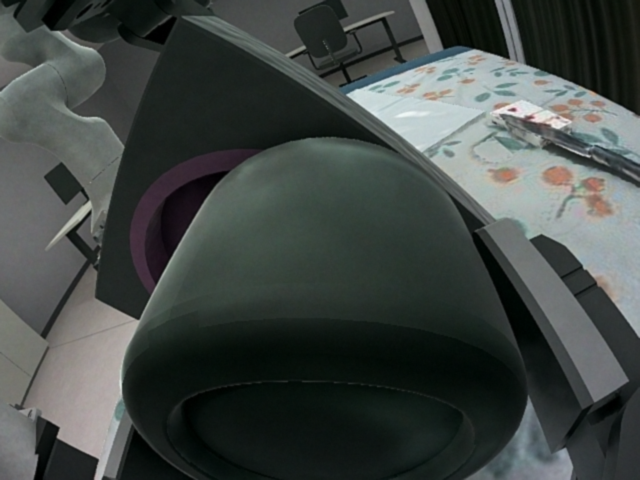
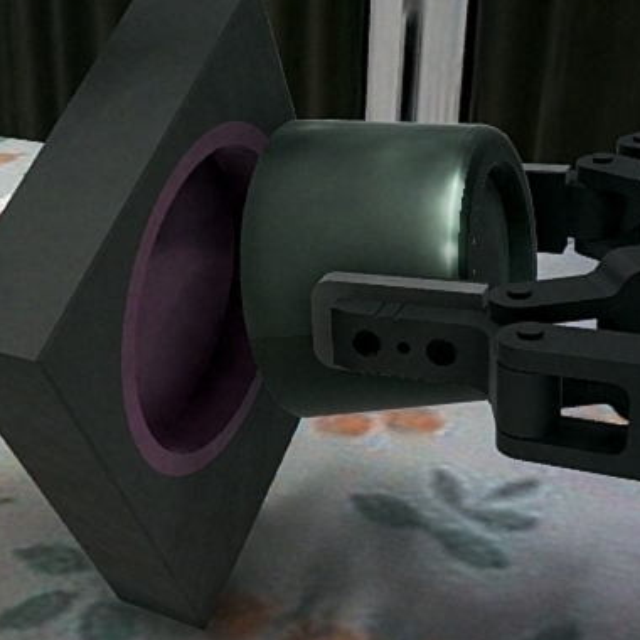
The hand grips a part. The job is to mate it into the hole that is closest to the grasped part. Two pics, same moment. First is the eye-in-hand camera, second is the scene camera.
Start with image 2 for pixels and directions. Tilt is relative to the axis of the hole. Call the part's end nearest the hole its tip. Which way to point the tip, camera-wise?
Toward the camera.

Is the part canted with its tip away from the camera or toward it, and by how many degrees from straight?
Tip away from the camera, 3.3°

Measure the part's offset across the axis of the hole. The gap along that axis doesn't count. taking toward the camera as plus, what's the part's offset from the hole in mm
-22.3 mm

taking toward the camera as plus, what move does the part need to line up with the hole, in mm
+22.3 mm

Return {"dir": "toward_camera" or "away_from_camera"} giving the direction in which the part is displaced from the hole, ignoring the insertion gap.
{"dir": "away_from_camera"}

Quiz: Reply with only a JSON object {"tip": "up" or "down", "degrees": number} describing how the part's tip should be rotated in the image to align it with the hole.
{"tip": "up", "degrees": 11.3}

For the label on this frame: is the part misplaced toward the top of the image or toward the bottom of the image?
Top
